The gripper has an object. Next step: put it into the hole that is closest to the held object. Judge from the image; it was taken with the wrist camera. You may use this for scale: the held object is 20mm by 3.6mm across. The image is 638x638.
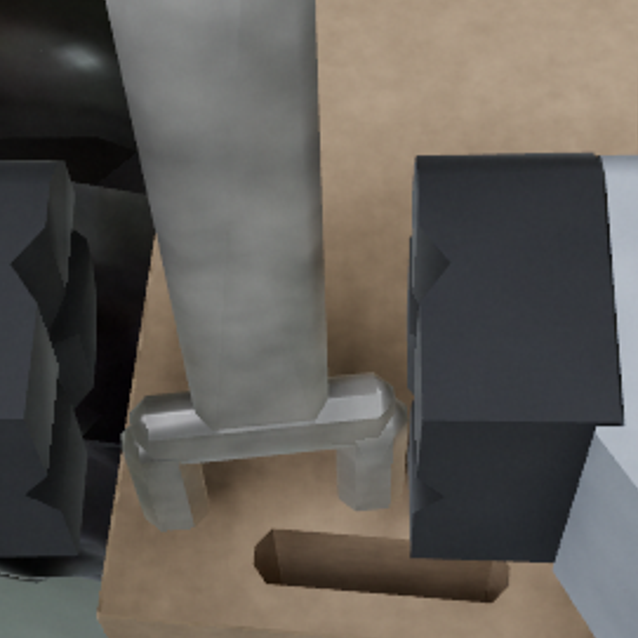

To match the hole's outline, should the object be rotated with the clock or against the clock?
with
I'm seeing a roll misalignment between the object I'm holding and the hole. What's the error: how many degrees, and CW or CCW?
11° CCW
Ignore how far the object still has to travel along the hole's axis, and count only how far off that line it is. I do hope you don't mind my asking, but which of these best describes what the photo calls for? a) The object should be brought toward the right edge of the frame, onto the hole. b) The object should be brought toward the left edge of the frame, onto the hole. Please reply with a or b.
a
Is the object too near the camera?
No
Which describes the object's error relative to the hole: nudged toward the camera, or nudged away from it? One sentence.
It's nudged away from the camera.
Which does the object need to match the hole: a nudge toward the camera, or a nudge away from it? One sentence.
It needs a nudge toward the camera.
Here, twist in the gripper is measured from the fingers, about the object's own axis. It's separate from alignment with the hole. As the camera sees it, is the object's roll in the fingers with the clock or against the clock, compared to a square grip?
against the clock
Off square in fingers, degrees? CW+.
-7°
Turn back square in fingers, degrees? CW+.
+7°
